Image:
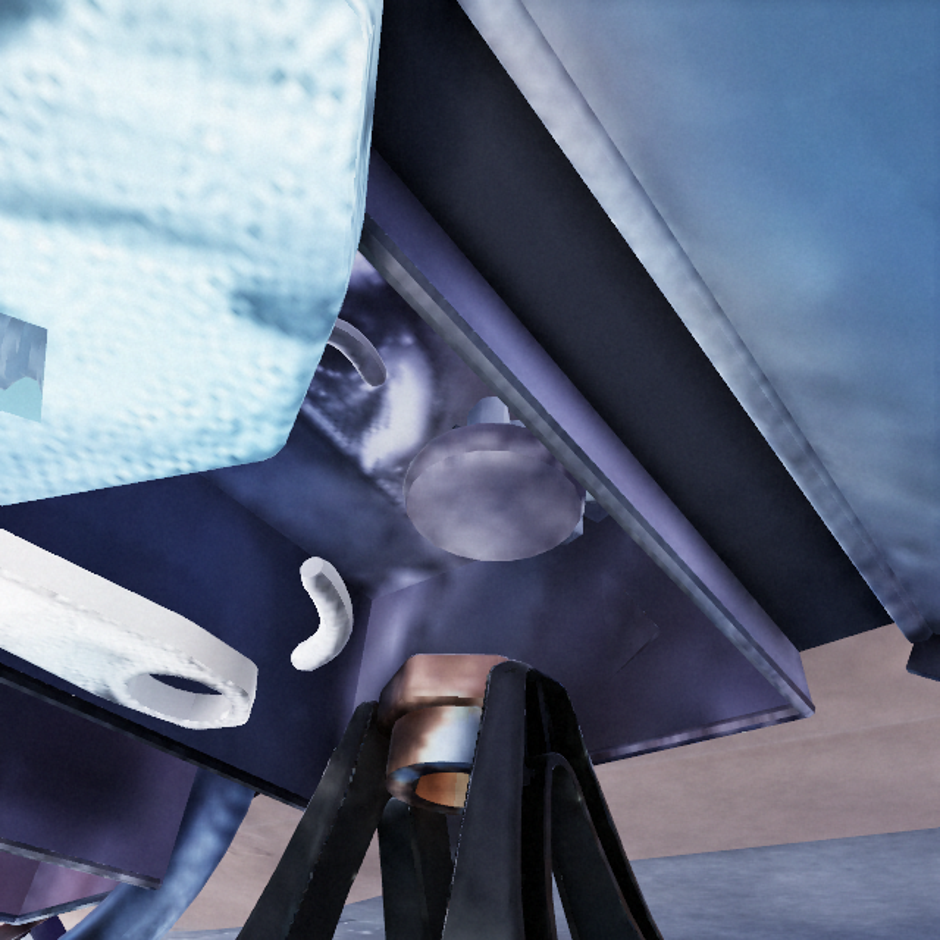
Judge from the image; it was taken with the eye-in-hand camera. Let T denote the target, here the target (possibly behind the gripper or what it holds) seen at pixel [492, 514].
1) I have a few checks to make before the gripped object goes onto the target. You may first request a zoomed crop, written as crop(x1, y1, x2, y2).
crop(210, 350, 710, 850)
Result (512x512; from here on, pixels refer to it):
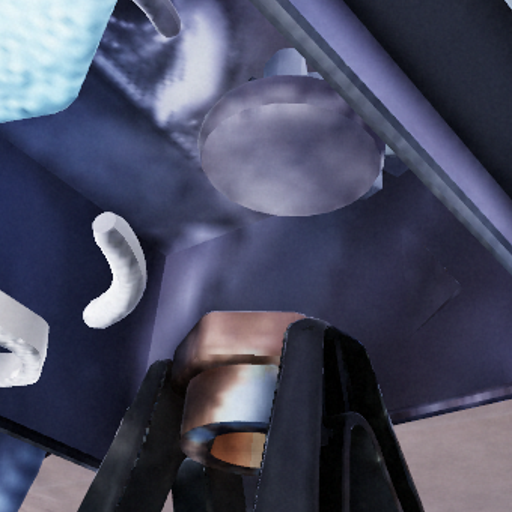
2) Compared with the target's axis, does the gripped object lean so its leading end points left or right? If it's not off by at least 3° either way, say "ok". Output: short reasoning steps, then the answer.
Leading end at (263, 347)
10 mm back along its center line: (258, 409)
If it were straight, that would be at (258, 410)
The difference has a component of 0.7 px left
At about 6.71 px/mm, that's 0.7 / 6.71 = 0.1 mm
Its back end leans asin(0.1 / 10) = 1° that way, so its leading end points right
Final answer: ok
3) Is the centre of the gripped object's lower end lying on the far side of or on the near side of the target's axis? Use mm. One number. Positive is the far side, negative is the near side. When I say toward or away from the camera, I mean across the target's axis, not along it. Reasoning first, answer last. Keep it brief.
Leading end at (263, 347), target at (289, 168)
Gap along the axis ≈ 25.9 mm
Pushed straight on, it lands at (272, 213)
Its miss has a component of 45.7 px to the far side
Scale that way ≈ 3.48 px/mm
Offset = 45.7 / 3.48 = 13.1 mm
Final answer: 13.1
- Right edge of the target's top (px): (380, 174)
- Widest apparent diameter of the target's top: 180 px
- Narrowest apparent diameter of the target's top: 113 px
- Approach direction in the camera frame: [0.06, -0.74, 0.67]
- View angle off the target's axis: 51°
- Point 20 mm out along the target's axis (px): (284, 272)
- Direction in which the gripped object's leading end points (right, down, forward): [0.07, -0.74, 0.67]
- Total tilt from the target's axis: 1°
